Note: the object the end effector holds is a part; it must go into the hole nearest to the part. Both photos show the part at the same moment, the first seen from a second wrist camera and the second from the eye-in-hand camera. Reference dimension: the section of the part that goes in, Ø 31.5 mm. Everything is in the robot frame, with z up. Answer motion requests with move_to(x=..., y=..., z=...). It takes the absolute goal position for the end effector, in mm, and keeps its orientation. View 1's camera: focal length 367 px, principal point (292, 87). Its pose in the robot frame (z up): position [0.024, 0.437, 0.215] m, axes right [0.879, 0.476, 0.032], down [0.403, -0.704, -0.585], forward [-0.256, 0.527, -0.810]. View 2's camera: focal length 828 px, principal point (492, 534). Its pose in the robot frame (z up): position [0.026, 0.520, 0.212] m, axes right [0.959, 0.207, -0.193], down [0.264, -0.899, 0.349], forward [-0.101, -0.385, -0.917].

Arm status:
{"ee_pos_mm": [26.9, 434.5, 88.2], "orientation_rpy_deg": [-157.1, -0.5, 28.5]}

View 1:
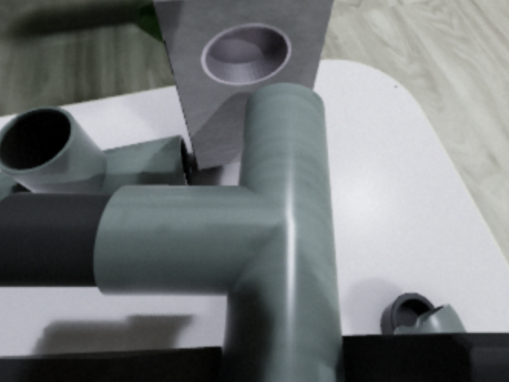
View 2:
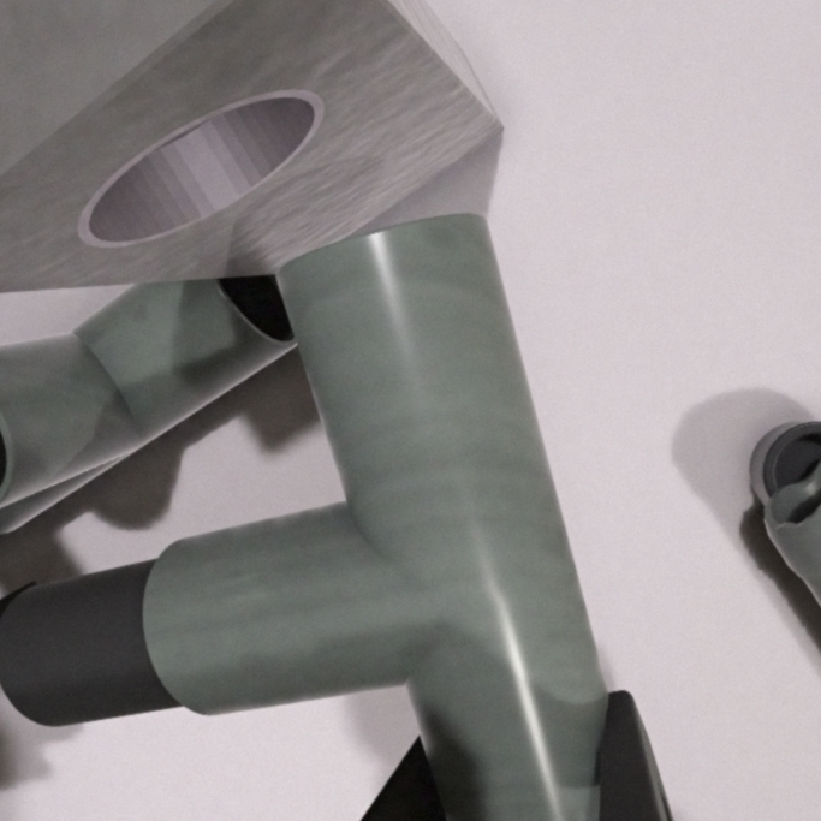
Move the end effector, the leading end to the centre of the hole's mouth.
move_to(x=7.0, y=439.5, z=102.8)
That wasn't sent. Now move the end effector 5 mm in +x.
move_to(x=31.9, y=434.5, z=88.2)
